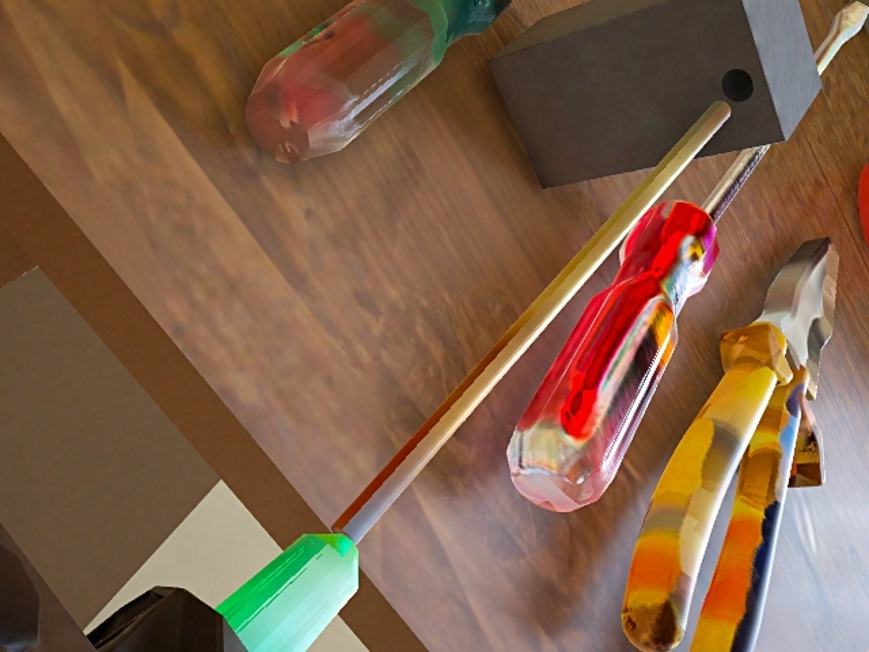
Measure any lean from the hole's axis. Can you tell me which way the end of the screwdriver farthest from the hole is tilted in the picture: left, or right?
Left
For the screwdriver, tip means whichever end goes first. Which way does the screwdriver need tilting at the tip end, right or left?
Left
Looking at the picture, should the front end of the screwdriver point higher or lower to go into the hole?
lower
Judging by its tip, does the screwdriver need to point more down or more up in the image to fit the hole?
down
